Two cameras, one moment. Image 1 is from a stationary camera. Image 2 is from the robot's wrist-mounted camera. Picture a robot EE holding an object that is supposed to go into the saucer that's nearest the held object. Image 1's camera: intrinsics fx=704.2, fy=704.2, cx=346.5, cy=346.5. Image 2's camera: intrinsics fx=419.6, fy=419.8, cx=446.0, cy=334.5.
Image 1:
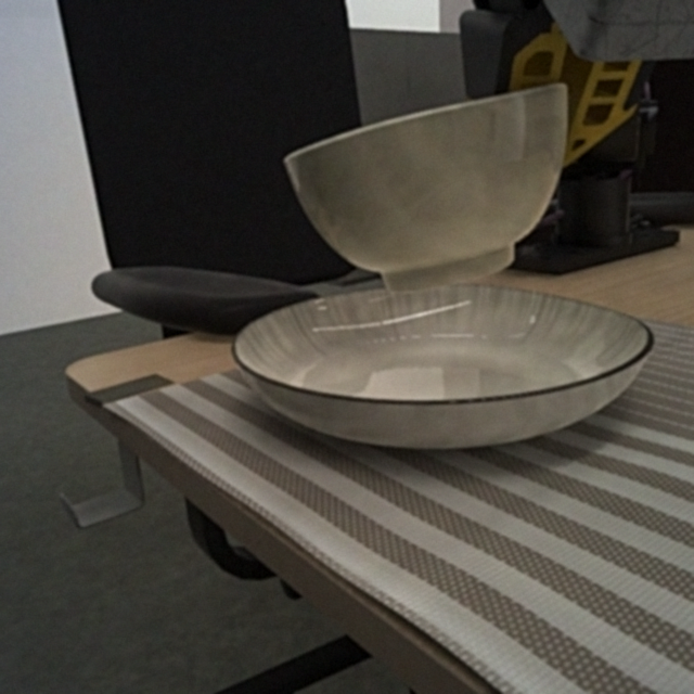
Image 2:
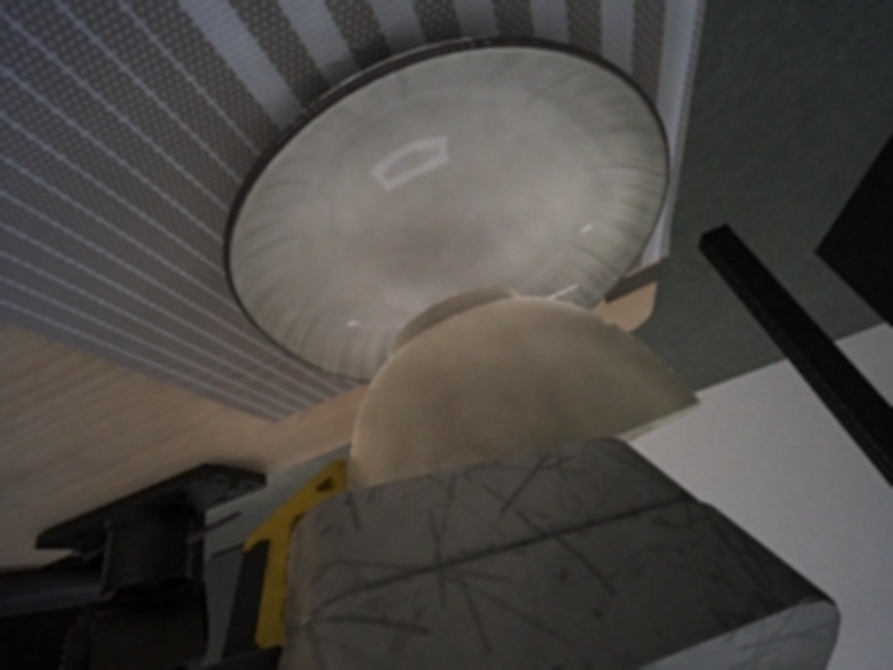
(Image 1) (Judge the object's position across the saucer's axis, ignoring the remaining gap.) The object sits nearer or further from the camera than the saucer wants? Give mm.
Further, 6.7 mm.

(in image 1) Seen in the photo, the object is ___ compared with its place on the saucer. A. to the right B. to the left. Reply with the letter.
A

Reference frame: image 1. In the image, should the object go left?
Yes

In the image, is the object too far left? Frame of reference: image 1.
No

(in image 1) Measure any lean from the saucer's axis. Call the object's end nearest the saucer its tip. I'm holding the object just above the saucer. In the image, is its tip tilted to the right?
Yes

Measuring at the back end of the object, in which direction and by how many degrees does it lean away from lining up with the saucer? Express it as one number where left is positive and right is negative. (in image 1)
+10.7°

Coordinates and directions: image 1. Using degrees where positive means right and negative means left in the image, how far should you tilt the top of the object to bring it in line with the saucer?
10.7°

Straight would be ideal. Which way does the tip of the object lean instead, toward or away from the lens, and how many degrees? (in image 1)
Toward the lens, 2.6°
